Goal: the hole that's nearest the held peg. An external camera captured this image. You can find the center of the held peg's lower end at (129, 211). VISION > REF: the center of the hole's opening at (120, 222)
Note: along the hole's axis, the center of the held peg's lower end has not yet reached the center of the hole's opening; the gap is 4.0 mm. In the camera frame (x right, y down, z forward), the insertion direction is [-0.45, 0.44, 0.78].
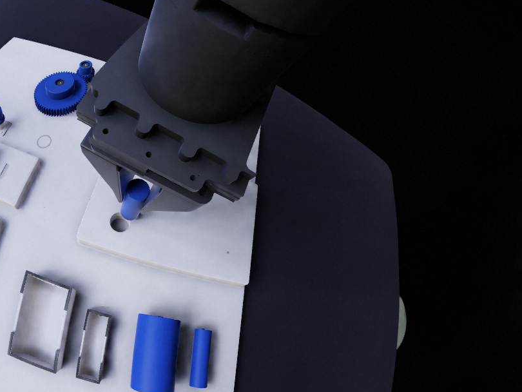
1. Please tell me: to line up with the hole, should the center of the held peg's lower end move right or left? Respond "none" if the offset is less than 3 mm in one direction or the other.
left

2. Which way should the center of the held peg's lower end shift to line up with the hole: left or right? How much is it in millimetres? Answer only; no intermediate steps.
left, 7.2 mm

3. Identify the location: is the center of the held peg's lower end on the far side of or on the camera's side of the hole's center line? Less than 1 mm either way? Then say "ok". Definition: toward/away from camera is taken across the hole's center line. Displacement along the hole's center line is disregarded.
far side

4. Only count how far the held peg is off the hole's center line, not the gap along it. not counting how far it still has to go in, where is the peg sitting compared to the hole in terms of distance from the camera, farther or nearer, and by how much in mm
farther, 8.9 mm

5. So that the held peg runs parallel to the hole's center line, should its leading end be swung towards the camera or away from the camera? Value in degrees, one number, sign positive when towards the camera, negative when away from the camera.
5

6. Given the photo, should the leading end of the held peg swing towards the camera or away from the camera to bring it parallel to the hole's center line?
towards

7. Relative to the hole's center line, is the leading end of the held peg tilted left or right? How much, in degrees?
left, 4°

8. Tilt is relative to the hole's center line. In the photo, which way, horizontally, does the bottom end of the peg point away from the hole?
Left

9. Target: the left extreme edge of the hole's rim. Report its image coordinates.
(109, 220)

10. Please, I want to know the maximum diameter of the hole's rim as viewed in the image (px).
20 px

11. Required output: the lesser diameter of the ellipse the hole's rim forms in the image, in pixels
19 px

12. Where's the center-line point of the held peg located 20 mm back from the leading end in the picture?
(132, 203)

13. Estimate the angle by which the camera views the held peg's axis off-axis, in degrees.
18°

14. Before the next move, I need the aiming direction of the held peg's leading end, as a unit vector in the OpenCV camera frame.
[-0.51, 0.35, 0.78]

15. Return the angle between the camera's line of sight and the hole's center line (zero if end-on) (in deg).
20°

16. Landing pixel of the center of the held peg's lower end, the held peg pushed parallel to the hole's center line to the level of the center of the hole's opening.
(129, 212)
